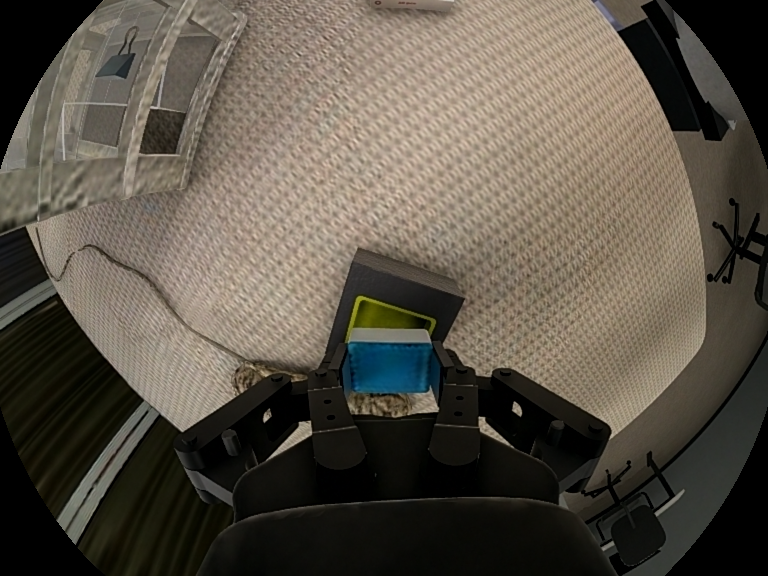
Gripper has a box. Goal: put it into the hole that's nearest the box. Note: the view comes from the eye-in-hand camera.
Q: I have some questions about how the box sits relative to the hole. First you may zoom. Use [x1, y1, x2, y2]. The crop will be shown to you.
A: [320, 240, 480, 400]
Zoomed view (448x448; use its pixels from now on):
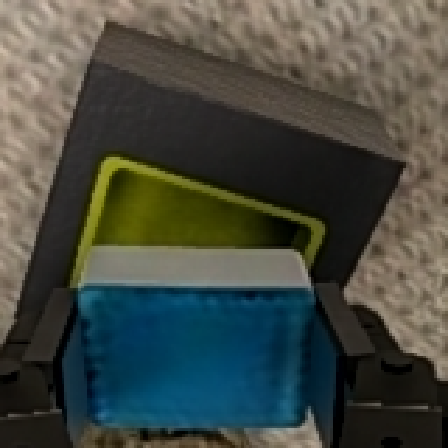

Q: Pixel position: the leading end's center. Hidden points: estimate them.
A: (195, 314)

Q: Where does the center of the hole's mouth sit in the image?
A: (193, 262)

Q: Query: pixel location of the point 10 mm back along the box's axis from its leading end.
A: (196, 338)

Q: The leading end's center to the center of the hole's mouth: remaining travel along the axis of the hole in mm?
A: 15.4 mm

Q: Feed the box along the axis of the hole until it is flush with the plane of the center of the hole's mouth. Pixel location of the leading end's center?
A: (195, 275)

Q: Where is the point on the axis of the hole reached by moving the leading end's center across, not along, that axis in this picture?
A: (193, 300)

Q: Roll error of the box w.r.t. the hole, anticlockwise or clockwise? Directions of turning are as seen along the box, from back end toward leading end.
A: anticlockwise

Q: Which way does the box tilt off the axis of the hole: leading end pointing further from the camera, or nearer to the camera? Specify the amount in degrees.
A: further, 6°

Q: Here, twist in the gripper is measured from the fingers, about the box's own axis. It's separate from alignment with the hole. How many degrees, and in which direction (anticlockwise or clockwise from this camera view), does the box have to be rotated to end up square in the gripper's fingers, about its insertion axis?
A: 2°, anticlockwise

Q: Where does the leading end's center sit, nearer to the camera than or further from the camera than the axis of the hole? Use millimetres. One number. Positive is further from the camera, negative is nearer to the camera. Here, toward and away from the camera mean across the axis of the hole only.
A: 3.5

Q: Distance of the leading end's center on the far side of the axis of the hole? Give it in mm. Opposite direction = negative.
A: 3.5

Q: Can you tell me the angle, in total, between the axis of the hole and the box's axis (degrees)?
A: 6°
